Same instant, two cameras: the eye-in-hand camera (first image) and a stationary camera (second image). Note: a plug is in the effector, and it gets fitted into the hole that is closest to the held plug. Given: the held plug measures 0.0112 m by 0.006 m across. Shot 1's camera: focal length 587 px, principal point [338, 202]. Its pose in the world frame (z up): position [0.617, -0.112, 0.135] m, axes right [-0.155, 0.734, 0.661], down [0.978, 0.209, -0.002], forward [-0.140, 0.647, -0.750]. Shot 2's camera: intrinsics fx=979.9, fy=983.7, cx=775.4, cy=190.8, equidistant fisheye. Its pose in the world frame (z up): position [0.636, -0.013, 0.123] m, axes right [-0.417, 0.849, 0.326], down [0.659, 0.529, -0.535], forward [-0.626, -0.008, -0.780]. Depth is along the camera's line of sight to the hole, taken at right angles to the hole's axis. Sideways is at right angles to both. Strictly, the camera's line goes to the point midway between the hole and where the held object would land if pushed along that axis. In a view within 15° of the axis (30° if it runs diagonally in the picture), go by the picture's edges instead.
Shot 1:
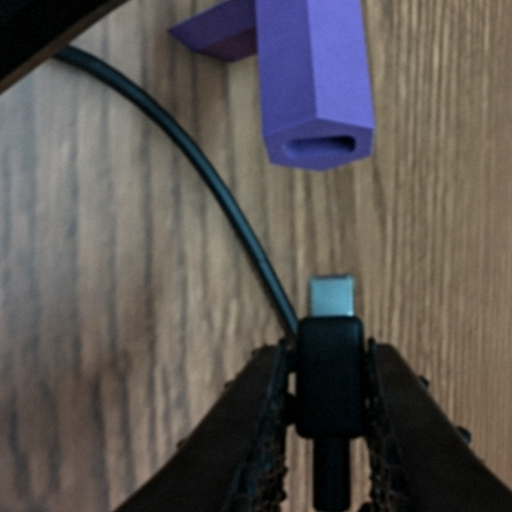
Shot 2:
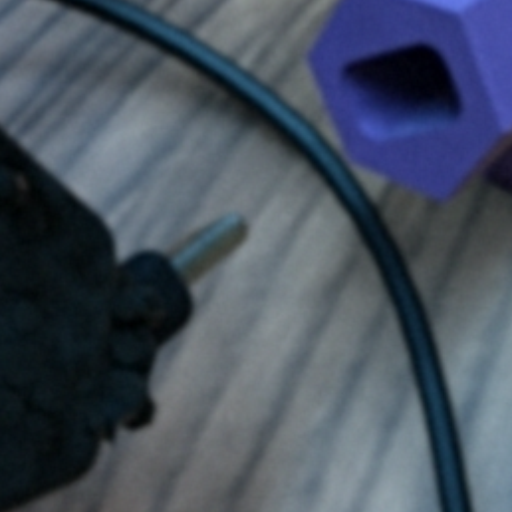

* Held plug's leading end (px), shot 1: [330, 274]
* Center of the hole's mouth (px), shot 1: [319, 147]
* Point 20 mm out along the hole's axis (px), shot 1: [328, 252]
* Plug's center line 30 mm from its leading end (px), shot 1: [331, 467]
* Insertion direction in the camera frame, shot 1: [-0.09, -0.93, 0.35]
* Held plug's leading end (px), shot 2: [224, 231]
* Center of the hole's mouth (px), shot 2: [398, 93]
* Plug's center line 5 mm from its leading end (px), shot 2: [177, 268]
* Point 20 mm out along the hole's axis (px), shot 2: [254, 199]
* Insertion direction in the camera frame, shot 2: [0.26, -0.47, 0.84]
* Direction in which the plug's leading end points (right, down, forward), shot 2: [0.33, -0.49, 0.80]
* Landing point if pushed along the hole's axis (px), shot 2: [400, 98]
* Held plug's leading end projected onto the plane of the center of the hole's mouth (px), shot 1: [319, 148]
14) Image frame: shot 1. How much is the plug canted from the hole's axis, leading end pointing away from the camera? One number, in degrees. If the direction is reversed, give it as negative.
-1
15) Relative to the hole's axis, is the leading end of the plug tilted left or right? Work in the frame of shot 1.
Right
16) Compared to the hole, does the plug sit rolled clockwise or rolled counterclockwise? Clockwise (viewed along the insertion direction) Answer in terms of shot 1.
Counterclockwise
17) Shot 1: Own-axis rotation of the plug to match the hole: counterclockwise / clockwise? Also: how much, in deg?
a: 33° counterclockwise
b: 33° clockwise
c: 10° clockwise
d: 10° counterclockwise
c
